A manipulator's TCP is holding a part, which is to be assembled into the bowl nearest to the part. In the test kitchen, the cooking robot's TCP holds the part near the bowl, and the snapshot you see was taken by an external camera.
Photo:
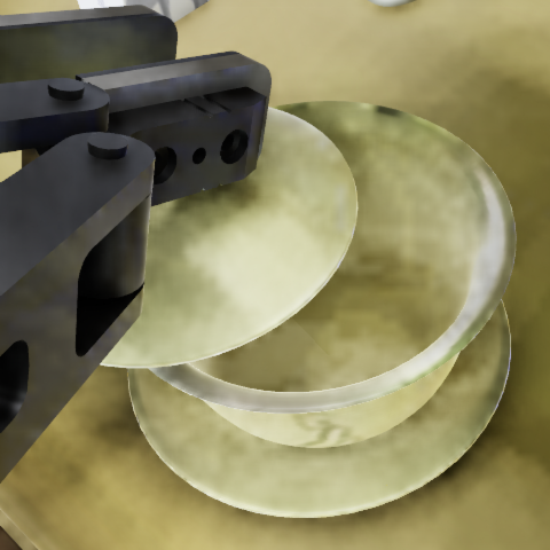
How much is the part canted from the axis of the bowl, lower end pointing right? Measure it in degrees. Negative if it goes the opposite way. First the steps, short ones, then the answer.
Lower end at [180, 220]
10 mm back along its center line: [167, 185]
If it were straight, that would be at [168, 186]
The difference has a component of 1.8 px left
At about 5.08 px/mm, that's 1.8 / 5.08 = 0.4 mm
Its top leans asin(0.4 / 10) = 2° that way, so its lower end points right
Final answer: 2
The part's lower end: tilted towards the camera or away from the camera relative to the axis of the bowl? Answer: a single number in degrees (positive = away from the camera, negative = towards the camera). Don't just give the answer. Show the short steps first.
Lower end at [180, 220]
10 mm back along its center line: [167, 185]
If it were straight, that would be at [168, 186]
The difference has a component of 0.8 px away from the camera
At about 3.4 px/mm, that's 0.8 / 3.4 = 0.2 mm
Its top leans asin(0.2 / 10) = 1° that way, so its lower end points towards the camera
Final answer: -1
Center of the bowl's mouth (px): [304, 232]
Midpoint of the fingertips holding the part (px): [177, 91]
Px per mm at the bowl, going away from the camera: 3.4
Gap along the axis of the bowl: 9.2 mm
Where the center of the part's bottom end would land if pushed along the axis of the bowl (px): [189, 249]
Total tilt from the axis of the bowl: 2 degrees
